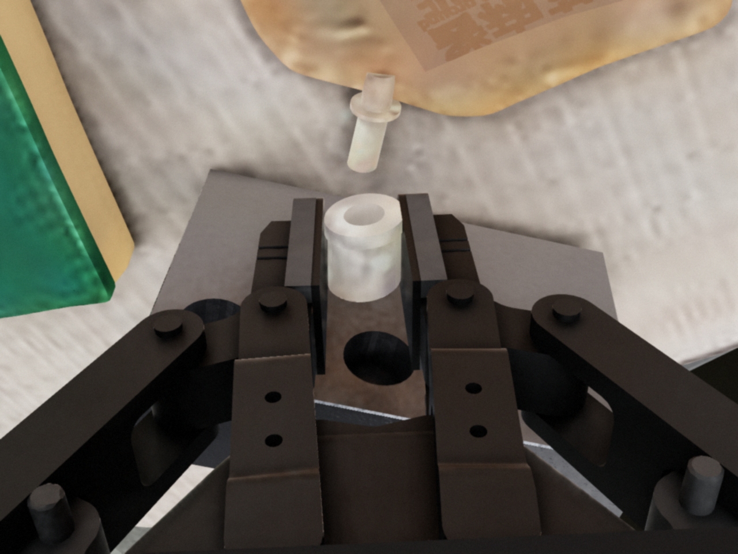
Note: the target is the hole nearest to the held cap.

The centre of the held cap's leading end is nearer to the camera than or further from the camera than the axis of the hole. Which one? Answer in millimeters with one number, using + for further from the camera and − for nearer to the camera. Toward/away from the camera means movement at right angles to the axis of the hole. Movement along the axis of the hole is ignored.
-4.6
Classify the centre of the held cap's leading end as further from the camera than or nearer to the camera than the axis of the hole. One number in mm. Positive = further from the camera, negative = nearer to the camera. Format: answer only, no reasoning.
-4.6
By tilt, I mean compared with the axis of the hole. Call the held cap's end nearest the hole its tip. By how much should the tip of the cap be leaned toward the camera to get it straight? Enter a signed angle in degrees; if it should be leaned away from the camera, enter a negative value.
-4°
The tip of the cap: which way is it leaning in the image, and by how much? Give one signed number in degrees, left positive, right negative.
-12°
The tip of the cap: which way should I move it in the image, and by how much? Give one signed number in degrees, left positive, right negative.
12°
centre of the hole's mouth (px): (378, 357)
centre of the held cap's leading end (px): (362, 284)
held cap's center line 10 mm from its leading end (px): (363, 247)
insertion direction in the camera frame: [-0.20, 0.75, 0.63]
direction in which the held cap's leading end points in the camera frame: [-0.01, 0.83, 0.55]
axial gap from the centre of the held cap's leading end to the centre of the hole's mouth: 24.8 mm
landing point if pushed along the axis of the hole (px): (343, 360)
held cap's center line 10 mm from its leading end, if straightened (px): (371, 250)
